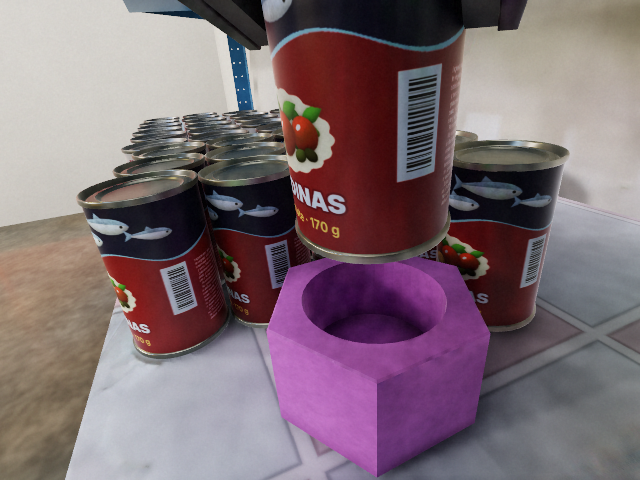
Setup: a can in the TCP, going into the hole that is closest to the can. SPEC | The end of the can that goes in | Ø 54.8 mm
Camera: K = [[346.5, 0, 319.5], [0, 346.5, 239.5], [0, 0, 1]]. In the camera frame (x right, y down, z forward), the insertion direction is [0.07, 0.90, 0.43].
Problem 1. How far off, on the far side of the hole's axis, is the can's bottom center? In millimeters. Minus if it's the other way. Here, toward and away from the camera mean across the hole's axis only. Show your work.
Bottom at (370, 219), hole at (371, 294)
Gap along the axis ≈ 32.9 mm
Pushed straight in, it lands at (371, 294)
Its miss has a component of 0.5 px nearer to the camera
Scale that way ≈ 1.41 px/mm
Offset = 0.5 / 1.41 = 0.4 mm
Answer: -0.4
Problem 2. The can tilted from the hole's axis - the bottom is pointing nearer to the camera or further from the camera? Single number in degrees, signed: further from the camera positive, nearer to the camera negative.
7
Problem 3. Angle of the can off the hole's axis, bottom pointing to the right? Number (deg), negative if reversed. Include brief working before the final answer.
Bottom at (370, 219)
50 mm back along its center line: (365, 69)
If it were straight, that would be at (368, 67)
The difference has a component of 3.5 px to the left
At about 3.41 px/mm, that's 3.5 / 3.41 = 1.0 mm
Its back end leans asin(1.0 / 50) = 1° that way, so its bottom points to the right
Answer: 1
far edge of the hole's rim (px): (371, 259)
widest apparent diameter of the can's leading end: 154 px
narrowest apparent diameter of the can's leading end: 77 px
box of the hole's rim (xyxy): [301, 259, 446, 343]
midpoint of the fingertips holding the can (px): (371, 10)
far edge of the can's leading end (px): (369, 188)
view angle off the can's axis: 60°
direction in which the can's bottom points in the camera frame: [0.11, 0.84, 0.54]
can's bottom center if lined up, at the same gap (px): (371, 219)
